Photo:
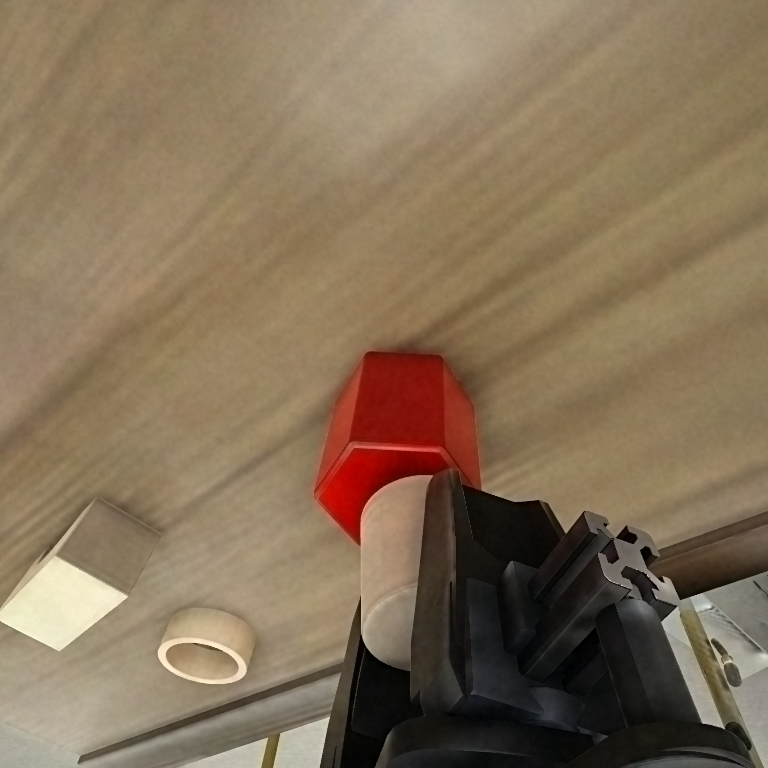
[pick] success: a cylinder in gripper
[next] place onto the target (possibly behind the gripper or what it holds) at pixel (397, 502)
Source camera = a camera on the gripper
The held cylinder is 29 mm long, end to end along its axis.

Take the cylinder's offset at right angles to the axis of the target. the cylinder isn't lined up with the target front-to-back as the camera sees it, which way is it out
forward, toward the camera
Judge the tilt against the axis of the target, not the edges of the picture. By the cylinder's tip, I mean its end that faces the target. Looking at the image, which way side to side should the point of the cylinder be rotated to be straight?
Right
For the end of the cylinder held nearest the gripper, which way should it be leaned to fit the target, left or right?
left
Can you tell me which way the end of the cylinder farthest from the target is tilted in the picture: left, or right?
Right
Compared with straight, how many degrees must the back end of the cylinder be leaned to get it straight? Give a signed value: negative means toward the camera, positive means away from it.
+4°
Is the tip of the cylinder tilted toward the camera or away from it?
away
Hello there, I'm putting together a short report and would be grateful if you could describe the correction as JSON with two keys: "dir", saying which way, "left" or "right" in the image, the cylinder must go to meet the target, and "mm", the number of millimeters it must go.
{"dir": "left", "mm": 6}
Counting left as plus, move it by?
6 mm
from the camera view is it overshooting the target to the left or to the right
to the right
